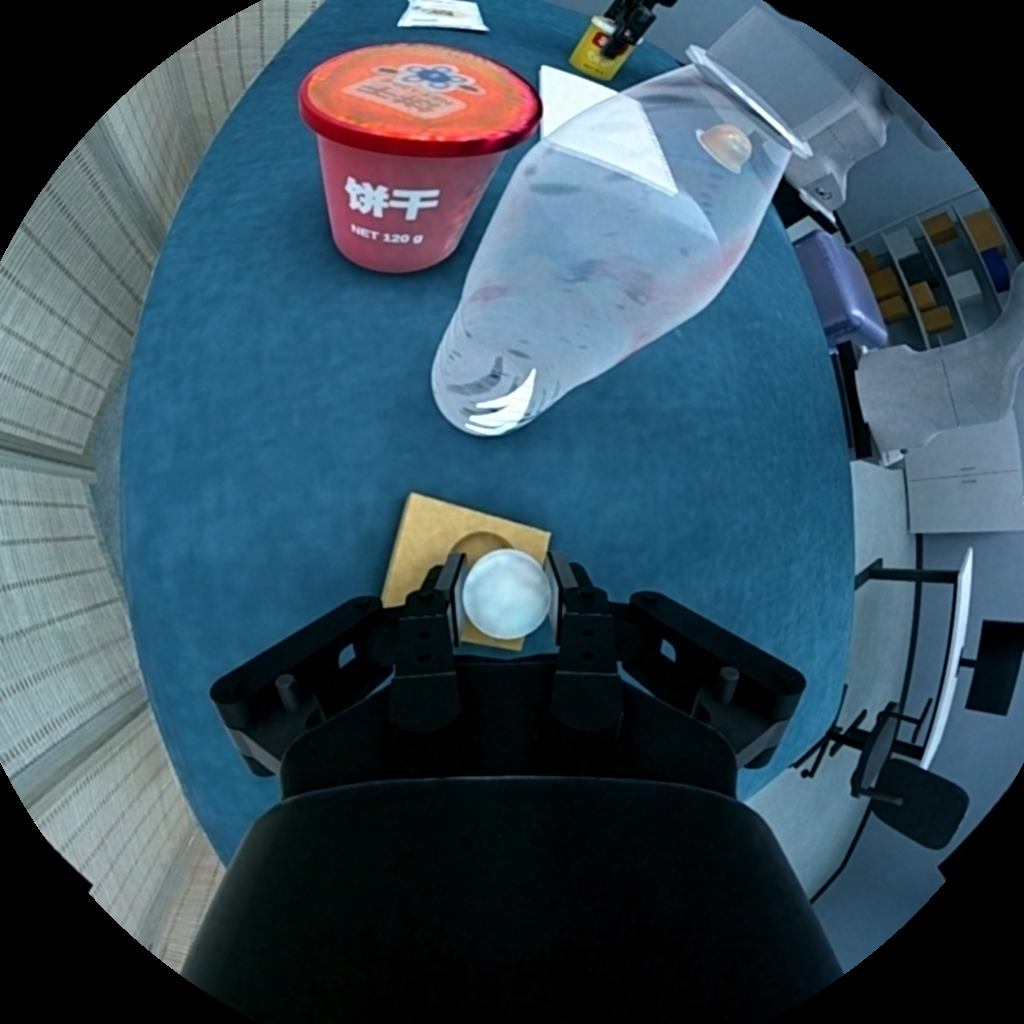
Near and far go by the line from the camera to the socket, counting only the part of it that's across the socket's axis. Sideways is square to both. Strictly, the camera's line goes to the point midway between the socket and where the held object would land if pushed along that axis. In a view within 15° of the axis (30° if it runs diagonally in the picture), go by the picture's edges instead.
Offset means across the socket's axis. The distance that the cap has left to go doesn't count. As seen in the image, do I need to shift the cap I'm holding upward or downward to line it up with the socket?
upward

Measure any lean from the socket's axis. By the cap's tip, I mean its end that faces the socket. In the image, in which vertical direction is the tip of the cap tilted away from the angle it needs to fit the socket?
Up

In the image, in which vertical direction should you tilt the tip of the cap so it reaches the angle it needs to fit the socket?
Down

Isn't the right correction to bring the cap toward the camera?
Yes

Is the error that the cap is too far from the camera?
Yes

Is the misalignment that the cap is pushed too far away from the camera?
Yes

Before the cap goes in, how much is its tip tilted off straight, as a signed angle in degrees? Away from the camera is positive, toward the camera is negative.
+16.1°

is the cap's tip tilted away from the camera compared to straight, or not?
yes
